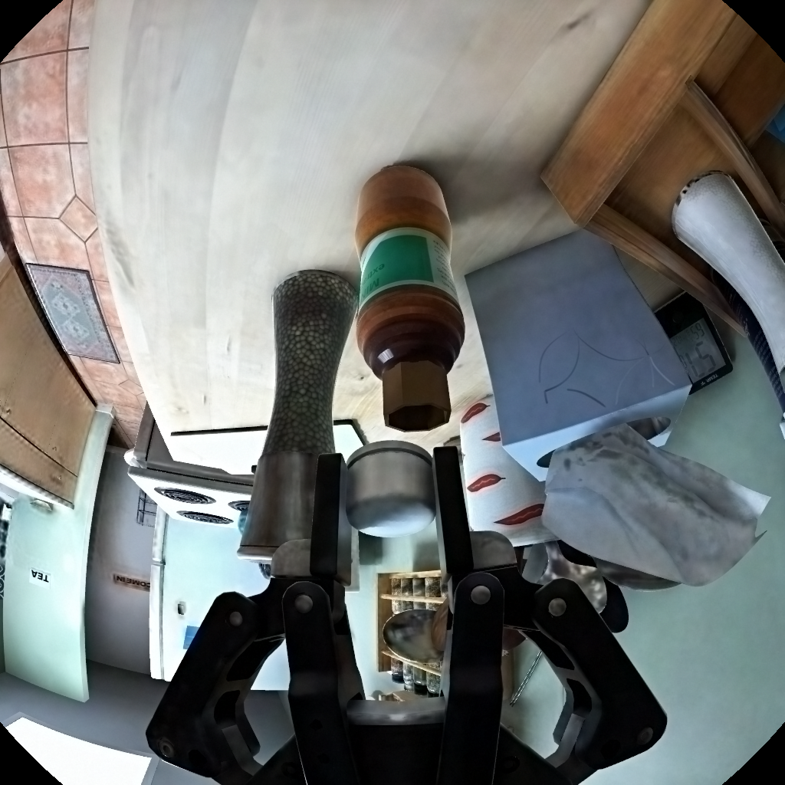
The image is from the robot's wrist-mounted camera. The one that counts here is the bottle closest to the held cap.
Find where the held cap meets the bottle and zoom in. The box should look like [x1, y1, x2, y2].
[270, 350, 480, 560]
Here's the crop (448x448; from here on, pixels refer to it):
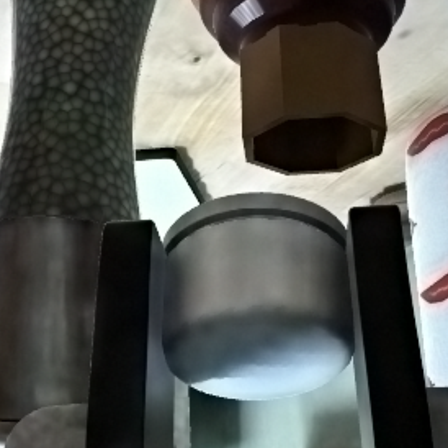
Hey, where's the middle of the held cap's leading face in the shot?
(256, 254)
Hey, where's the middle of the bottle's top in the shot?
(314, 146)
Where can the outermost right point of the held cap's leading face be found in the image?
(351, 247)
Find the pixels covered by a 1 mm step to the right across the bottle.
6.1
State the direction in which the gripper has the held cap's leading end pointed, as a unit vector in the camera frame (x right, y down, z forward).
[-0.03, -0.65, 0.76]
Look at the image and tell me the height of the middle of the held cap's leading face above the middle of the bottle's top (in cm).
1.68 cm
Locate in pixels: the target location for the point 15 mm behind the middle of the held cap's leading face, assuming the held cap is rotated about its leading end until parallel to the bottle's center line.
(259, 347)
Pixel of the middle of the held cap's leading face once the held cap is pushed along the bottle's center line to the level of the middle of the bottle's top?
(252, 157)
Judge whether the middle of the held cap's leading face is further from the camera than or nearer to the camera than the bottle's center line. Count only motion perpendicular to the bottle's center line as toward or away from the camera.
Further
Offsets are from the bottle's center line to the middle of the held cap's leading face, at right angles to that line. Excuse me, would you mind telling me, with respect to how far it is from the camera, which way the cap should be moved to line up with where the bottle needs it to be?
Nearer the camera
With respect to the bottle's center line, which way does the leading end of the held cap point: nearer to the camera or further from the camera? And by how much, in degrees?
Further, 20°
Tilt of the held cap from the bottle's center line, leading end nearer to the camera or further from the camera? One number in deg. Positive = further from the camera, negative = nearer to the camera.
+20
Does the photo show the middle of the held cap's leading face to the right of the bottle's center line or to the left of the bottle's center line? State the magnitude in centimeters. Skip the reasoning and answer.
Left, 1.03 cm
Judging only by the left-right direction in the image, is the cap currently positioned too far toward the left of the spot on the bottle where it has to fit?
Yes
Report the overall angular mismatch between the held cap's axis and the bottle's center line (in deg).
20°
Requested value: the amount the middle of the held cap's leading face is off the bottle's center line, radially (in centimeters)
1.06 cm
